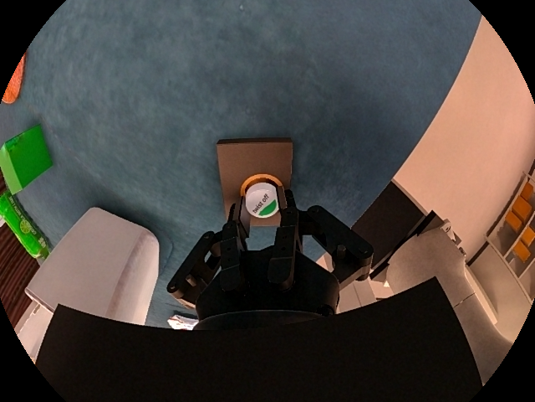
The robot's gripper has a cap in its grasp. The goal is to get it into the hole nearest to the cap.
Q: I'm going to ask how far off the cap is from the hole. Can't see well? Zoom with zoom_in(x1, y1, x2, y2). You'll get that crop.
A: zoom_in(210, 150, 310, 250)
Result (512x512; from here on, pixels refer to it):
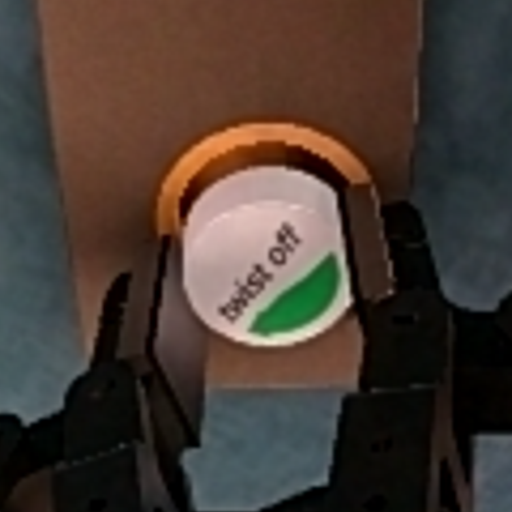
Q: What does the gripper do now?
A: Move the cap 2.1 mm toward the camera. Then guide it straight in.
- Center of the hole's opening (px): [268, 224]
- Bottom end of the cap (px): [269, 241]
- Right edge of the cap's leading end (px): [355, 239]
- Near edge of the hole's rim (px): [265, 142]
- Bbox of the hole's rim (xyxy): [176, 141, 360, 298]
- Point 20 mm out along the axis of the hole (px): [270, 283]
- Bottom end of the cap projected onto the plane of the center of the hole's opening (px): [269, 233]
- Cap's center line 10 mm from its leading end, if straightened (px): [270, 271]
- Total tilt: 0.7 degrees
